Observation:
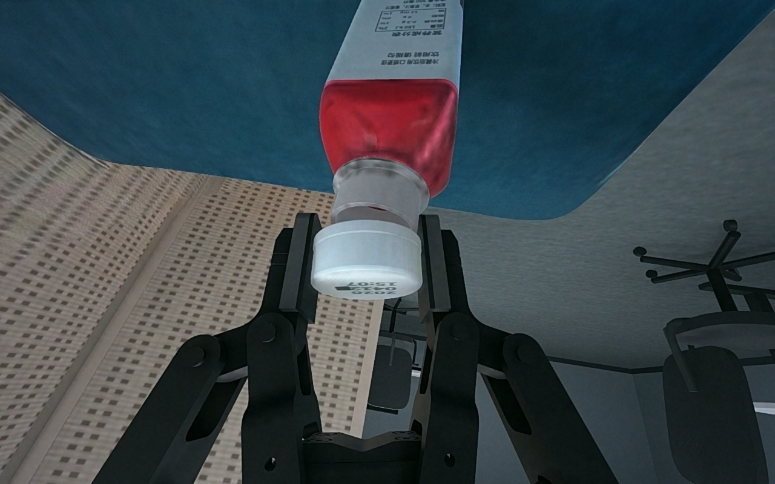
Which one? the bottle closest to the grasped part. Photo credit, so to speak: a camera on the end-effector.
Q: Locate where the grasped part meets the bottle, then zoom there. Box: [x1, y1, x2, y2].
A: [280, 140, 460, 320]
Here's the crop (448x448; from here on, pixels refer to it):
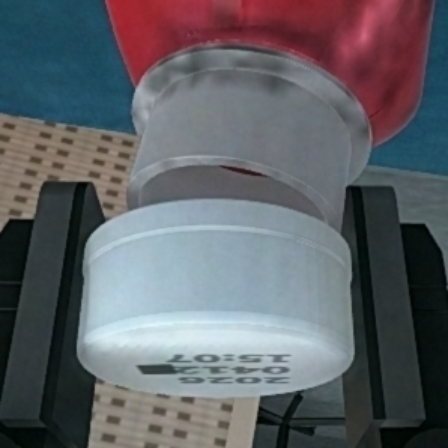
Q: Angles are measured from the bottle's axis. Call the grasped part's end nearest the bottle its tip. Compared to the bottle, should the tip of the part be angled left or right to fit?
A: Right.
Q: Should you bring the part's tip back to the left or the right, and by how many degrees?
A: The right, 9.9°
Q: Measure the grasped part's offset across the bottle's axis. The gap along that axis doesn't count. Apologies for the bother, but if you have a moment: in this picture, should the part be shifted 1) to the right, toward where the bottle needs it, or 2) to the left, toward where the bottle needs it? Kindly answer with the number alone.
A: 1
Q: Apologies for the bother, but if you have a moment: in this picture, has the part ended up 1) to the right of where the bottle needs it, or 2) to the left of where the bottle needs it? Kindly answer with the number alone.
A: 2
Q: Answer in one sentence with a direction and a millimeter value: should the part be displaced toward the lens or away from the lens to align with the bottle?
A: It should be displaced 1.7 mm toward the lens.
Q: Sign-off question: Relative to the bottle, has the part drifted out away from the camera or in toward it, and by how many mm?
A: Out away from the camera, 1.7 mm
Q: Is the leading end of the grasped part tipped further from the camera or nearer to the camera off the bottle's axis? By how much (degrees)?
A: 2.2° nearer
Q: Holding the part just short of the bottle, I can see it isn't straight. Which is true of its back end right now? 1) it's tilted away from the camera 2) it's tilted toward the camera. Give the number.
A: 1
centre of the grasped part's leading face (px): (219, 261)
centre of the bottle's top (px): (232, 222)
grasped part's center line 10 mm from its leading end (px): (218, 323)
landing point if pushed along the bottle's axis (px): (226, 227)
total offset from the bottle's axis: 1.9 mm
